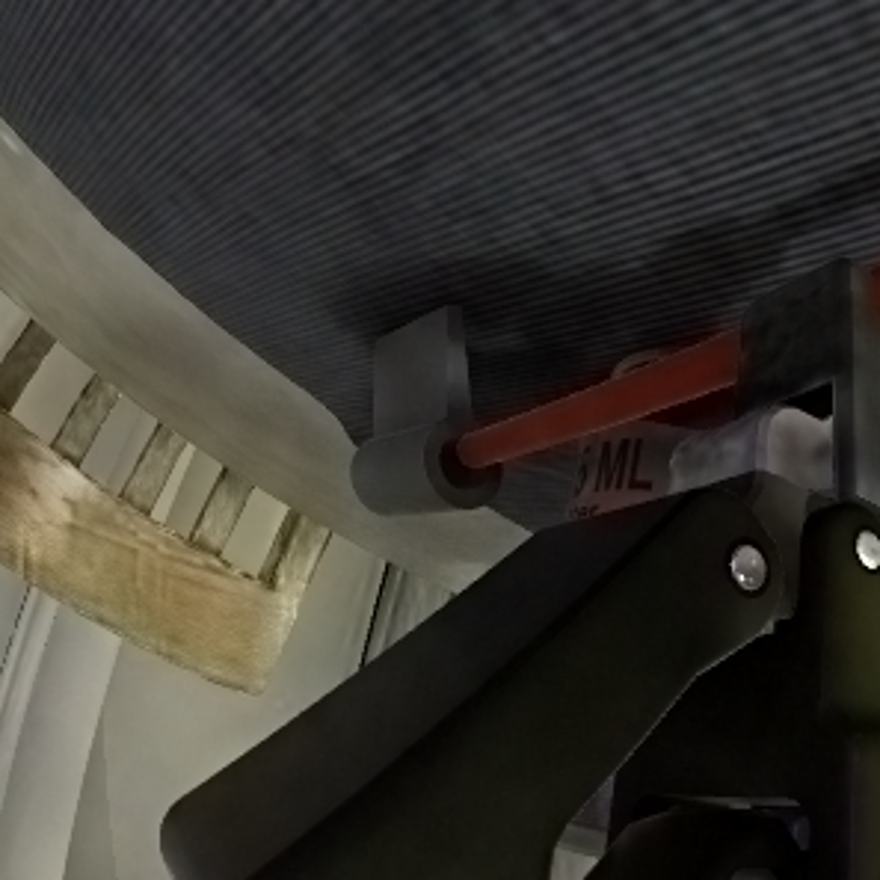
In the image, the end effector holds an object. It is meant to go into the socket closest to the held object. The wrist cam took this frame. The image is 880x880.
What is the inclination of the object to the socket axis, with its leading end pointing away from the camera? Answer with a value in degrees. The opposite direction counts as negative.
2.9
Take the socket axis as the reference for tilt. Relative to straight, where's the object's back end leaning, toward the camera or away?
It's leaning toward the camera.
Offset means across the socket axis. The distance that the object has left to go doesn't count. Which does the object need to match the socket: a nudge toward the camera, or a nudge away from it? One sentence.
It needs a nudge toward the camera.
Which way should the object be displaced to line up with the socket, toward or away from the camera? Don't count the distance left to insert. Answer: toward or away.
toward
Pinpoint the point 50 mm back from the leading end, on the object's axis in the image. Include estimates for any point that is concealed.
(590, 410)
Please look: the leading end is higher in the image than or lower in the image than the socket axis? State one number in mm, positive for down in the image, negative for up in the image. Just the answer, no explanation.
-2.3
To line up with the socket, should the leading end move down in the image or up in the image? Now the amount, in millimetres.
Down, 2.3 mm
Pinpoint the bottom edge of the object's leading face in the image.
(476, 468)
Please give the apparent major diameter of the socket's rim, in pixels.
58 px
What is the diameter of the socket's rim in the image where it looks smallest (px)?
47 px
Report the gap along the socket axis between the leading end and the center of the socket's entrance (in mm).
2.5 mm
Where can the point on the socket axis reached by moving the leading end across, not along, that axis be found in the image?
(469, 461)
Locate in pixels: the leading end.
(471, 451)
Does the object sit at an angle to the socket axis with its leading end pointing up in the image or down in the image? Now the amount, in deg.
Down, 2.8°
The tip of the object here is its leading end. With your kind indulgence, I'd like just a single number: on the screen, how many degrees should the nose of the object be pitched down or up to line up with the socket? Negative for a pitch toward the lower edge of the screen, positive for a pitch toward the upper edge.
+2.8°
